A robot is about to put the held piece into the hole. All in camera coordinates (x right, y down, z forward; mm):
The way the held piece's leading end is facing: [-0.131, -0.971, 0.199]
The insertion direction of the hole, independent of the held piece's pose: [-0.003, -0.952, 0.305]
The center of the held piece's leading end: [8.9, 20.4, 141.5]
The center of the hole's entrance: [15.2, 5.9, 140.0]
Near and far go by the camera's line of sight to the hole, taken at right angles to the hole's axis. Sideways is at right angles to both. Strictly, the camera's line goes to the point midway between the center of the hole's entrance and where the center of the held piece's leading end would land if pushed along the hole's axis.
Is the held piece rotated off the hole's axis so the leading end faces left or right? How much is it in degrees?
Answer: 7 deg left
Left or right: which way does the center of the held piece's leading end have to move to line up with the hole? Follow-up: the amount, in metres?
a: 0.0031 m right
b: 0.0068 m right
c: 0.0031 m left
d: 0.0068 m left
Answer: b
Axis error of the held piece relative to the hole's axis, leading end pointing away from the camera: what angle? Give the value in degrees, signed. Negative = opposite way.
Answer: -7
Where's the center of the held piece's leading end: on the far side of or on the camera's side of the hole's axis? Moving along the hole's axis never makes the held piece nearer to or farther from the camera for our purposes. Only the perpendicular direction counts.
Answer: Far side
